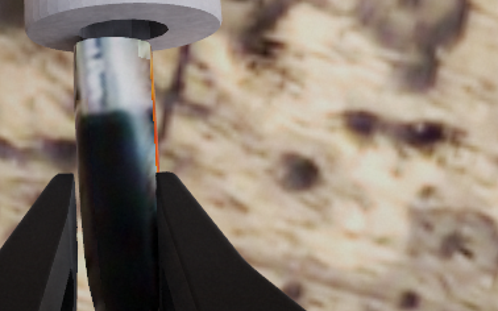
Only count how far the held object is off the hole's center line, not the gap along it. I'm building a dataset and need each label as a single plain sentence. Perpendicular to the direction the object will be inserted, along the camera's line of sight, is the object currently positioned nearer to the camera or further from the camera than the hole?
It is positioned further from the camera.
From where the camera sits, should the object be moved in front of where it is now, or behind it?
in front
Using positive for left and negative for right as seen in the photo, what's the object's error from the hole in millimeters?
+1.9 mm
